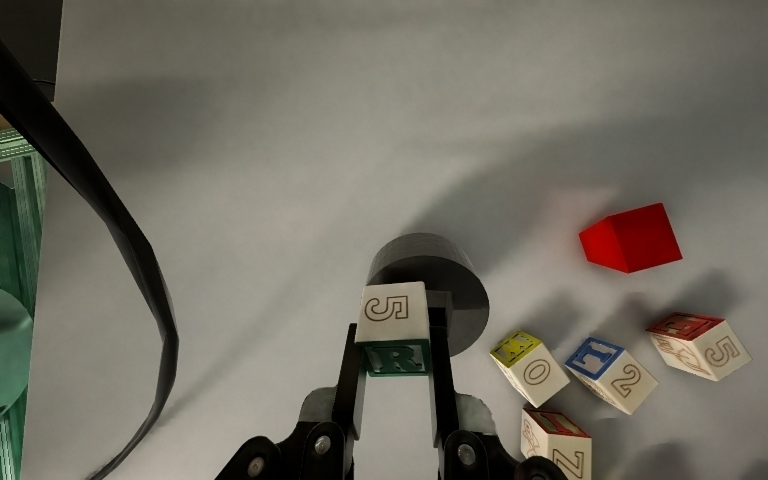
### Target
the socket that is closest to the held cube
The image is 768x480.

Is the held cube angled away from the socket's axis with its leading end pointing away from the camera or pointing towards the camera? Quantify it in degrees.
Towards, 15°
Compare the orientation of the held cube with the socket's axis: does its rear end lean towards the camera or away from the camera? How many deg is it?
Away, 15°
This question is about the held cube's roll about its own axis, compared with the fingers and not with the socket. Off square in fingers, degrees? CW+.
-8°
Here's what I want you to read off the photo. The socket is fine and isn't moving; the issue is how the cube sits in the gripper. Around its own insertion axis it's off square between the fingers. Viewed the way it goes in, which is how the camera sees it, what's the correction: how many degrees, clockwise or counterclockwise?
8 degrees clockwise
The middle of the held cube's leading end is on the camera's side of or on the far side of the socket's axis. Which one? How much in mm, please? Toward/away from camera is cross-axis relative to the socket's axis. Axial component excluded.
Camera's side, 13 mm
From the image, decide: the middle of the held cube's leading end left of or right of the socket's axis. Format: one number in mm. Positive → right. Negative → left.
-14
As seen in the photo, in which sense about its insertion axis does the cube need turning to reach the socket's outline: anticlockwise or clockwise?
clockwise
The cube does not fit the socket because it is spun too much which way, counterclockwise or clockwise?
counterclockwise
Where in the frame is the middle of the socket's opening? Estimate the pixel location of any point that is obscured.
[423, 314]
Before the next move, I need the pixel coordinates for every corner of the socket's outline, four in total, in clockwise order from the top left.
[395, 288], [456, 291], [449, 338], [393, 334]
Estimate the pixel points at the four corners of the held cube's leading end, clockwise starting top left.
[362, 285], [424, 280], [429, 318], [374, 322]
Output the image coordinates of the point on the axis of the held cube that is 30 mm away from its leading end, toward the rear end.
[395, 358]
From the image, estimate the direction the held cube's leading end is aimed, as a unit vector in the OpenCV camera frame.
[0.07, -0.60, 0.80]
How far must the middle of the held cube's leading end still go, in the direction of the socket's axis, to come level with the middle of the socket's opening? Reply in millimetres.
7 mm
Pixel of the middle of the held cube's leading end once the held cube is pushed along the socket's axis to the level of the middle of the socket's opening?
[397, 295]
